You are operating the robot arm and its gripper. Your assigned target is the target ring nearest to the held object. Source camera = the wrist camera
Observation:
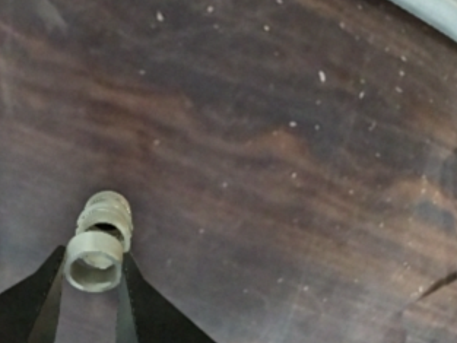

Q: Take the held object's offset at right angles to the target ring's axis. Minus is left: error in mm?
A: -3 mm
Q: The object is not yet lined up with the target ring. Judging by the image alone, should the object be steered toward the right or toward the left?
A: Toward the right
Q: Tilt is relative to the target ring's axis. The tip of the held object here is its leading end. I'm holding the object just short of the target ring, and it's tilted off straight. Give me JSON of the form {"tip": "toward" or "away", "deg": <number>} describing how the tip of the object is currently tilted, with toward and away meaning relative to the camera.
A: {"tip": "toward", "deg": 21.9}
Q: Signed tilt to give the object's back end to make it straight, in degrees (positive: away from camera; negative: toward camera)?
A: -21.9°
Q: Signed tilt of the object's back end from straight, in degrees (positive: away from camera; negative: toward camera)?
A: +21.9°
